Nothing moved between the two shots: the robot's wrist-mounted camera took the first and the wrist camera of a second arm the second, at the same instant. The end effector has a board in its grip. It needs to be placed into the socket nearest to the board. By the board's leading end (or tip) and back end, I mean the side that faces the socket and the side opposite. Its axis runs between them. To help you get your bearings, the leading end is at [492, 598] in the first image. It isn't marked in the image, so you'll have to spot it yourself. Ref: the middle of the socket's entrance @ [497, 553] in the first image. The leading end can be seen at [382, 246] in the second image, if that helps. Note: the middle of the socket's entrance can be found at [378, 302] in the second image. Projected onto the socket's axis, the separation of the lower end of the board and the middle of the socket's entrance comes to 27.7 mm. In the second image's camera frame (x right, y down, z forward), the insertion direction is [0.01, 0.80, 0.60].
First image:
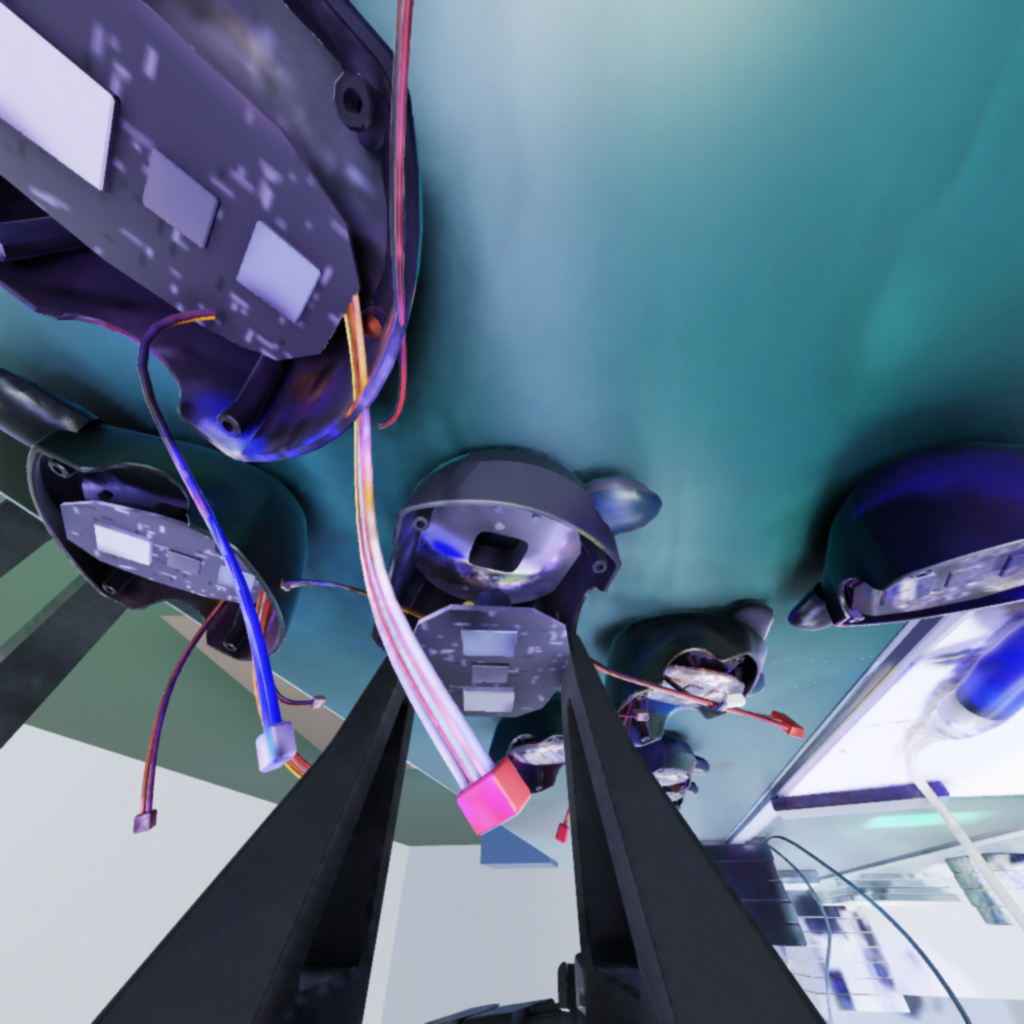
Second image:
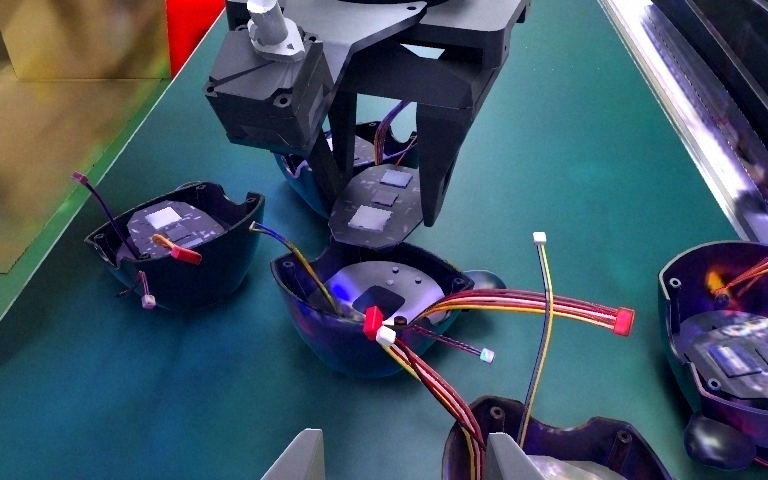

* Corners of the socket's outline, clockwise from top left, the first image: [479, 529], [531, 542], [514, 574], [465, 563]
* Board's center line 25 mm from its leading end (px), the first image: [489, 675]
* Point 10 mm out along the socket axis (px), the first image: [496, 573]
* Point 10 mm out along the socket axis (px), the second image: [378, 287]
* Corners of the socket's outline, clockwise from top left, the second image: [348, 306], [374, 283], [408, 299], [383, 324]
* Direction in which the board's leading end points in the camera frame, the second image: [0.00, 0.79, 0.61]
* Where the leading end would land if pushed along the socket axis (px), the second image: [383, 291]
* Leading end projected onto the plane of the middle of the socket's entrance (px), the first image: [496, 537]

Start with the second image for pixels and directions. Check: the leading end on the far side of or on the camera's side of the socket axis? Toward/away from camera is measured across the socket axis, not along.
Far side

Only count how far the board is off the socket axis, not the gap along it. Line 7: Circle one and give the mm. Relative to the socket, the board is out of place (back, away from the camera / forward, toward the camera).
Back, away from the camera, 8.7 mm
